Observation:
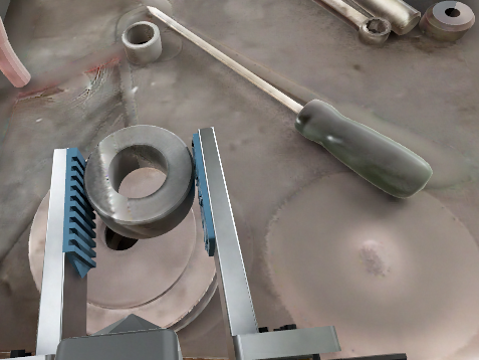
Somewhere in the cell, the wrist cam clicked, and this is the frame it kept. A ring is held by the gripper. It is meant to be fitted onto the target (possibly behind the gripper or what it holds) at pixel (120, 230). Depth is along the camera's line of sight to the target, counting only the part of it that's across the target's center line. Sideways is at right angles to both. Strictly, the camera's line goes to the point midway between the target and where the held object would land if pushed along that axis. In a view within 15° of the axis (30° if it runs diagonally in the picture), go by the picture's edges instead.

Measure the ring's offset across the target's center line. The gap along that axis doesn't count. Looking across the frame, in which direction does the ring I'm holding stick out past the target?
To the right.
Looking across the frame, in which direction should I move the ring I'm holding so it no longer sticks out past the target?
To the left.
